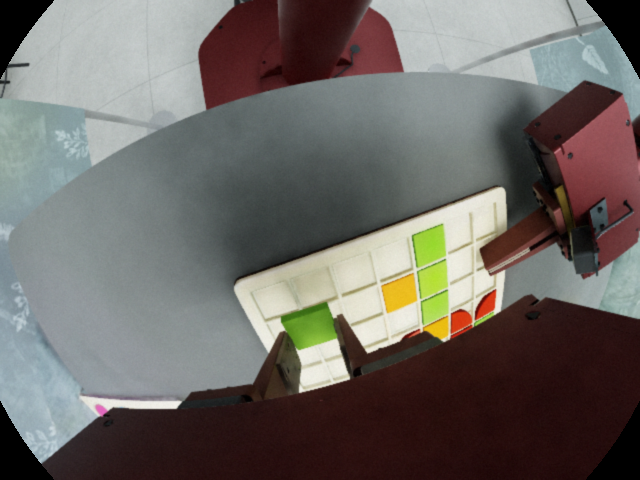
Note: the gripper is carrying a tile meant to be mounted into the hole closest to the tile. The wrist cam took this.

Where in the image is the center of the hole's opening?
[315, 289]

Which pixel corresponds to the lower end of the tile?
[311, 325]

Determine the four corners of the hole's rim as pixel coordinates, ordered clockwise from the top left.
[289, 278], [328, 266], [339, 298], [302, 310]

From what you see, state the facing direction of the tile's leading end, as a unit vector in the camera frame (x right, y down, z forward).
[-0.16, -0.42, 0.89]

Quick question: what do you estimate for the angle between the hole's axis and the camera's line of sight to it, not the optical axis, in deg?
30

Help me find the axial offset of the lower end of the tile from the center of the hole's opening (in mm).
34.6

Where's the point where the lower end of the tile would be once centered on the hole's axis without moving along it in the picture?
[321, 319]

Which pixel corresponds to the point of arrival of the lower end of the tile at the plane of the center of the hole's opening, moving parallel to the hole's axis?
[306, 294]

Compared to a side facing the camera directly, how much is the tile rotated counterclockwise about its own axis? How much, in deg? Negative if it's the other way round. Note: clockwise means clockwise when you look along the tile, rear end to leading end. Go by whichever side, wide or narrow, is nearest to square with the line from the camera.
11

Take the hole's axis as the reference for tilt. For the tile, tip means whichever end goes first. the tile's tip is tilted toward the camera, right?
yes

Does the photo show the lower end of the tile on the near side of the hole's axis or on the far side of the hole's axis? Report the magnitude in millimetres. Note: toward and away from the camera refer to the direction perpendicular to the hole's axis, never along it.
2.8 mm to the far side

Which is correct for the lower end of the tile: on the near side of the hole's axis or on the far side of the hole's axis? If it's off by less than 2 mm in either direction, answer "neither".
Far side
